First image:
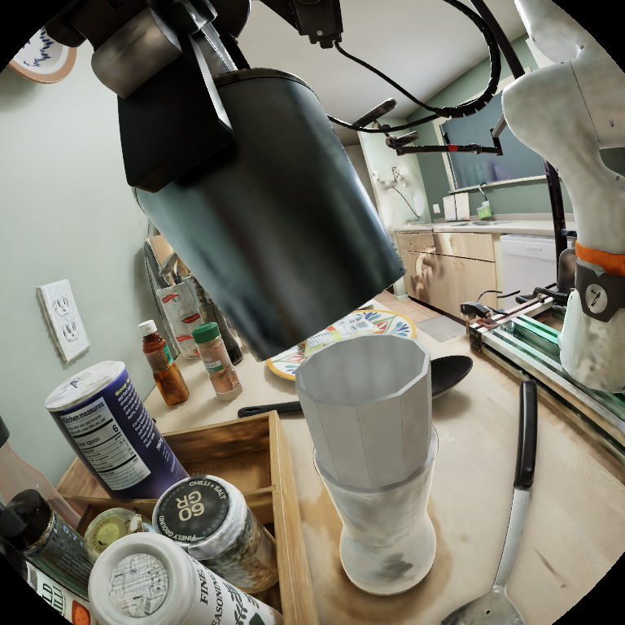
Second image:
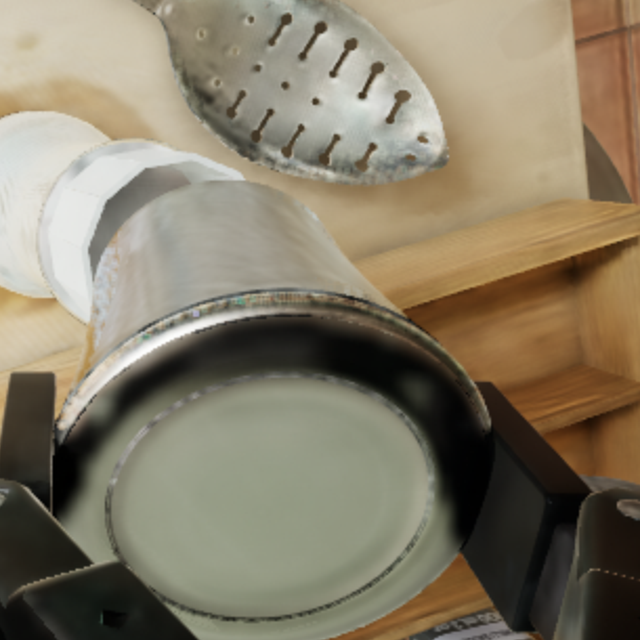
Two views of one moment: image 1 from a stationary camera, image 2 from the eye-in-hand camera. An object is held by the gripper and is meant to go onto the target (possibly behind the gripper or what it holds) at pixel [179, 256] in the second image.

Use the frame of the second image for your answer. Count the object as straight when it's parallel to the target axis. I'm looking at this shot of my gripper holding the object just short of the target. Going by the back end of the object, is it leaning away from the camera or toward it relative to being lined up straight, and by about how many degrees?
Toward the camera, 3°
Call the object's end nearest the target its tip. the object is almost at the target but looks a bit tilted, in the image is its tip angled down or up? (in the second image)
its tip is angled up.
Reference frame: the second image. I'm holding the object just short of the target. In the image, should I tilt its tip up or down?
Down
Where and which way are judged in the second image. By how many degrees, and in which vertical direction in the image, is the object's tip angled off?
23° up
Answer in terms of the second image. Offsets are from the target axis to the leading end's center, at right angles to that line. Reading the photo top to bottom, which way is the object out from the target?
Toward the bottom
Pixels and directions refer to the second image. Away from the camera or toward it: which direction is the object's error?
Away from the camera.
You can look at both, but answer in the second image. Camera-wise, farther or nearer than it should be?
Farther
